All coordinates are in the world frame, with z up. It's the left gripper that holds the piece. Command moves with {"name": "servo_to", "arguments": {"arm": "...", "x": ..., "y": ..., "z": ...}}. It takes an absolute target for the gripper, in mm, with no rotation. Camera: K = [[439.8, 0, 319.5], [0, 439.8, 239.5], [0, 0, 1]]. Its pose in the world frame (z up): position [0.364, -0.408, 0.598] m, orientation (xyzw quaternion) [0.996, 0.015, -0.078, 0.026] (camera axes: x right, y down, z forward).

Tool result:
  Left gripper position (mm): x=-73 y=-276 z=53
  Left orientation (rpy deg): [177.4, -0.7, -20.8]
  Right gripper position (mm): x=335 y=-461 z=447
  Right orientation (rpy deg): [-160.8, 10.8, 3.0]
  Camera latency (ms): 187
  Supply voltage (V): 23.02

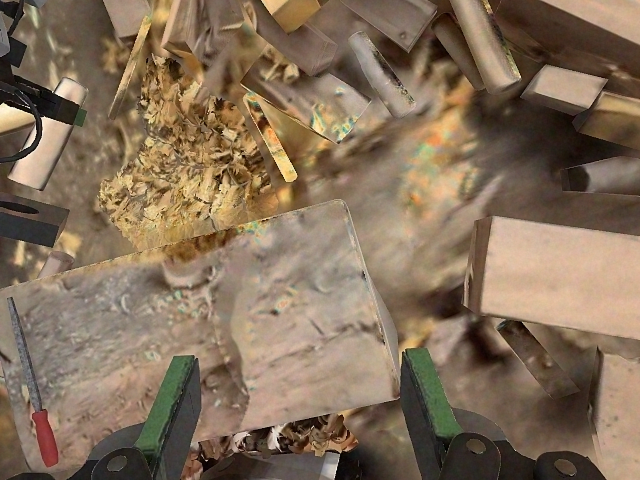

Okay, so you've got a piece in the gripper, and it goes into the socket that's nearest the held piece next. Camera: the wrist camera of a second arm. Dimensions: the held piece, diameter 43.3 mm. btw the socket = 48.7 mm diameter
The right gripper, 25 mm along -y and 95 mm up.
{"name": "servo_to", "arguments": {"arm": "right", "x": 335, "y": -486, "z": 542}}
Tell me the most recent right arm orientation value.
[-160.8, 10.8, 3.0]
